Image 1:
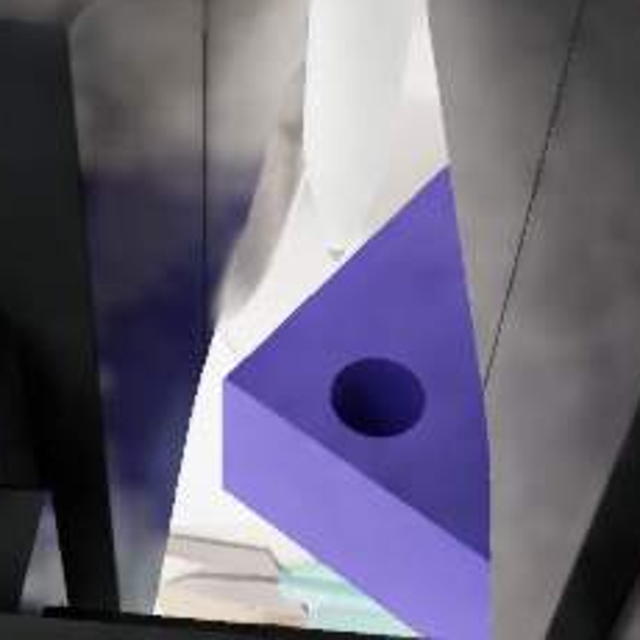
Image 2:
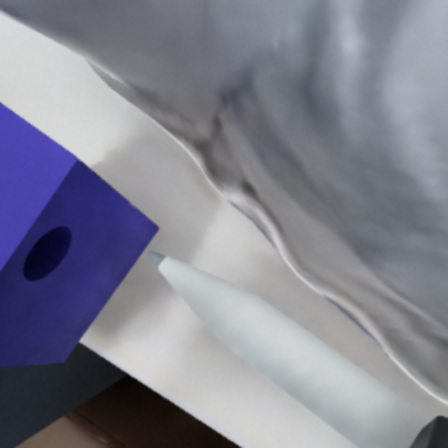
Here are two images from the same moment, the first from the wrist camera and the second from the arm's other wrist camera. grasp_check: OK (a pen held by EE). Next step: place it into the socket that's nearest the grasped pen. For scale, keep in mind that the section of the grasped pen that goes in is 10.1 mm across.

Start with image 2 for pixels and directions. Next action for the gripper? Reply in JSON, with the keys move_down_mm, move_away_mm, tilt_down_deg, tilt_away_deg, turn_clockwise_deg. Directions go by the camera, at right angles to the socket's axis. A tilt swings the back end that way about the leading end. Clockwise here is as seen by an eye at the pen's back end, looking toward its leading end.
{"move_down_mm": 11.4, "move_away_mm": -3.3, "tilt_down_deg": 0, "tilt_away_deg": 0, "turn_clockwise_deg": 0}
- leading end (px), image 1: (335, 260)
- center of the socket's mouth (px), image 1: (377, 396)
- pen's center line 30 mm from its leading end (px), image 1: (354, 74)
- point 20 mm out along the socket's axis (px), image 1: (393, 294)
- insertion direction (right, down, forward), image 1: [-0.06, 0.69, 0.72]
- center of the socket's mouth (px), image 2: (48, 254)
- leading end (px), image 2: (148, 252)
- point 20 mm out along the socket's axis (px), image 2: (131, 319)
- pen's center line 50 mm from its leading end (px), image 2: (388, 430)
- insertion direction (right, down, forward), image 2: [-0.77, -0.59, 0.23]
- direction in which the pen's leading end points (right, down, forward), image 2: [-0.77, -0.59, 0.23]
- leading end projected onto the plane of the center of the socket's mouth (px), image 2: (92, 210)
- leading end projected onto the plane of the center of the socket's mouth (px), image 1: (328, 330)
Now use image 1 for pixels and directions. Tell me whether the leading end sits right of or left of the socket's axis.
left
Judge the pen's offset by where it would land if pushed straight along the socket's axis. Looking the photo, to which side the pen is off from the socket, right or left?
Left
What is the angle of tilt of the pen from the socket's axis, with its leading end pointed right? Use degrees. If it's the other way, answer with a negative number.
0
